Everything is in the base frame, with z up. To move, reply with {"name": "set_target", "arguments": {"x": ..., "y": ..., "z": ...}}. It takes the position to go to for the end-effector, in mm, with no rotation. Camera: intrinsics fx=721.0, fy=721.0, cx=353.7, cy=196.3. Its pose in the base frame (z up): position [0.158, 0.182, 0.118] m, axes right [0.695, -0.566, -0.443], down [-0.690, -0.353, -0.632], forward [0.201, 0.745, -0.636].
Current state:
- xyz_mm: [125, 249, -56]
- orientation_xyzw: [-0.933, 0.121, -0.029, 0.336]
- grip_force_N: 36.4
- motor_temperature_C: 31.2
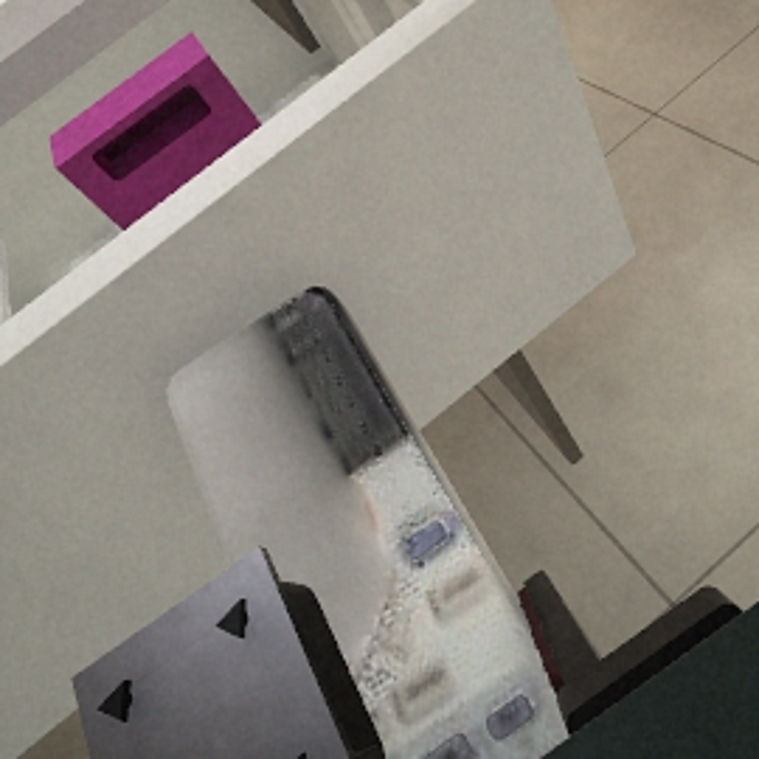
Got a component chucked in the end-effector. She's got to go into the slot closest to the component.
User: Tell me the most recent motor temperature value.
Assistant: 31.2 C
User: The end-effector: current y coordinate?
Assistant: 249 mm
